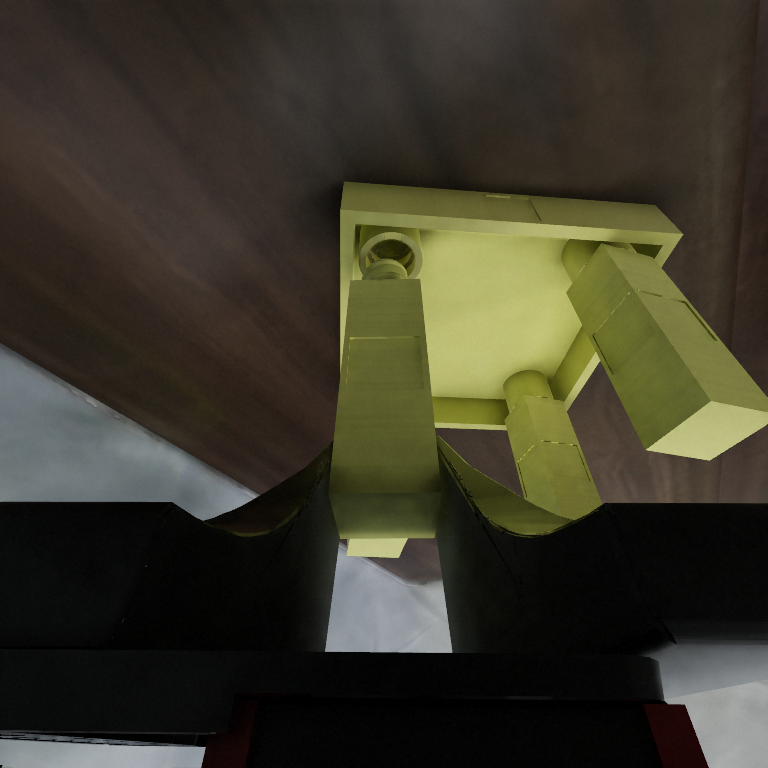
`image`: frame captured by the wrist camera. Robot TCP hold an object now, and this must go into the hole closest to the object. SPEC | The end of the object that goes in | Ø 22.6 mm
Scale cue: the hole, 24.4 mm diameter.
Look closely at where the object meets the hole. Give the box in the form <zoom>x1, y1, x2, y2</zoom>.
<zoom>270, 200, 520, 450</zoom>
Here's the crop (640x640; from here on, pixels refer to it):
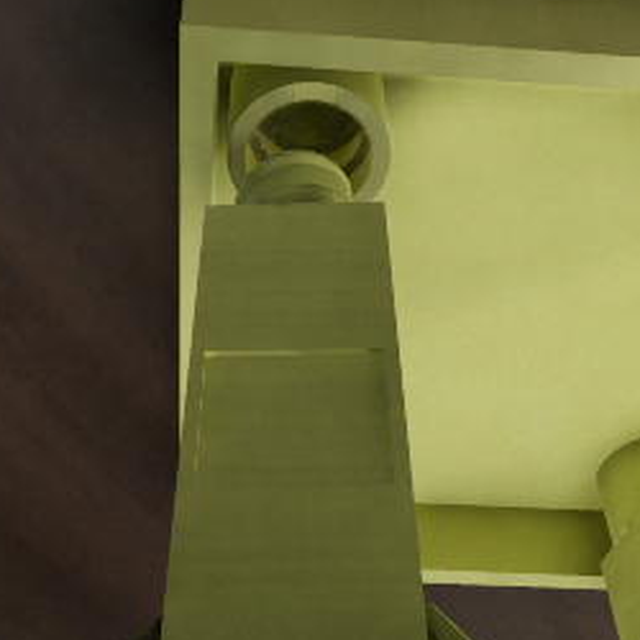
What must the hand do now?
Shift the object 2.4 mm to the right and 2.7 mm nearer to the camera. Then slide it straight in.
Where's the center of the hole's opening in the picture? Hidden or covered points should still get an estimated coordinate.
[308, 159]
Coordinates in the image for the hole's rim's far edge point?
[310, 213]
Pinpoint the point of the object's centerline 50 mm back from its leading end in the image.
[297, 370]
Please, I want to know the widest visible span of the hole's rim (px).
128 px
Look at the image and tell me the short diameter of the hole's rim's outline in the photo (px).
112 px
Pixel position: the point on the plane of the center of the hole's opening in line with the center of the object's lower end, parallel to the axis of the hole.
[297, 171]
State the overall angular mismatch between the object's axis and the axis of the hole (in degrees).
1°
